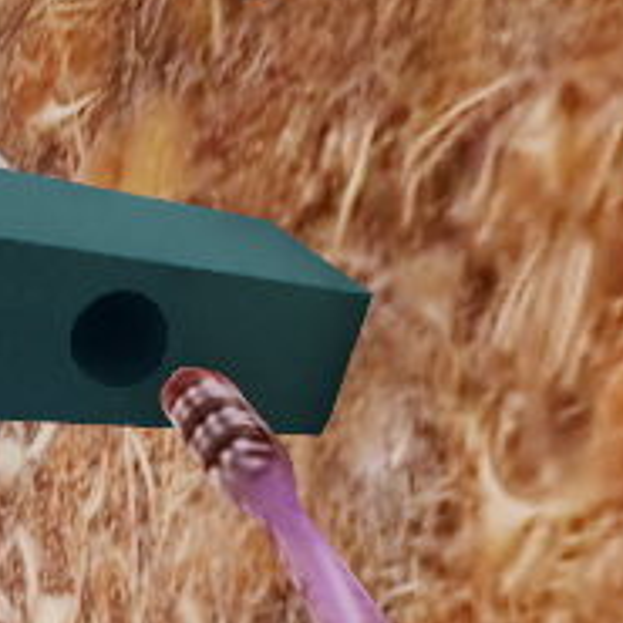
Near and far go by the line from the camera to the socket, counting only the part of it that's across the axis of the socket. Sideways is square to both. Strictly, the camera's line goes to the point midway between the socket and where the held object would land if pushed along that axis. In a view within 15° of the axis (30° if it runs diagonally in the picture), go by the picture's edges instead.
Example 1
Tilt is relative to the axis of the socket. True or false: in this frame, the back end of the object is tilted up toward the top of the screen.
False
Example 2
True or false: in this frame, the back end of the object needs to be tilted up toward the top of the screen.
True
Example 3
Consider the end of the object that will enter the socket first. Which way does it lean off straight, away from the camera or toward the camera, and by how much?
Away from the camera, 3°
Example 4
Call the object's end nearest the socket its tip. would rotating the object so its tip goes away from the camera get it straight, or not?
no
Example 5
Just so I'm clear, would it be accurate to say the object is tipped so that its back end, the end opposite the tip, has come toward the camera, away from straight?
Yes
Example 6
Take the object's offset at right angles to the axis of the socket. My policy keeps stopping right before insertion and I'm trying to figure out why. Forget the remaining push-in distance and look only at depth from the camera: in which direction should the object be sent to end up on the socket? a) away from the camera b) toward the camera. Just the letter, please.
b
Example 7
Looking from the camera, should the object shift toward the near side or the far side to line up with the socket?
Near side
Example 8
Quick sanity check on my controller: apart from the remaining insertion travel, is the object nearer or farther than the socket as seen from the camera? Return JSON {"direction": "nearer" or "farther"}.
{"direction": "farther"}
